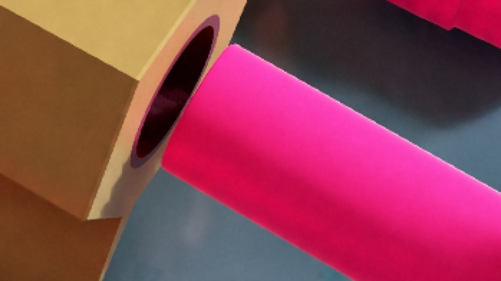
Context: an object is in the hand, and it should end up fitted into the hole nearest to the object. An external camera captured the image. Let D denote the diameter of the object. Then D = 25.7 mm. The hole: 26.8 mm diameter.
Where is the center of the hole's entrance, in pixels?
(175, 92)
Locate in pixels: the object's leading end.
(196, 105)
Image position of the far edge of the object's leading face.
(204, 109)
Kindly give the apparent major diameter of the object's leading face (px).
144
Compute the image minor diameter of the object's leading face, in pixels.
17
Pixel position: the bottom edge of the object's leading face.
(160, 167)
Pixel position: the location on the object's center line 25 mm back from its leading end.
(318, 175)
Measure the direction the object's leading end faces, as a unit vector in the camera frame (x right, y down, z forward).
[-0.85, -0.51, 0.15]
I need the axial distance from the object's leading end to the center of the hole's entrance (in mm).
4.5
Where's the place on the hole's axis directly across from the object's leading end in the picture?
(197, 104)
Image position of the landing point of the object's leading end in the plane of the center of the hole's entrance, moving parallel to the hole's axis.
(175, 94)
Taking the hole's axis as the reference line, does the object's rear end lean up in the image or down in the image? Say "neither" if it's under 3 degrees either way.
neither
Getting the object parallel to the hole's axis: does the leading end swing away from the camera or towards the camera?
Away
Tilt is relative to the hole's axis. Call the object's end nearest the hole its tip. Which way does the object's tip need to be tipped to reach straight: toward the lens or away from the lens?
Away from the lens, by 4°.
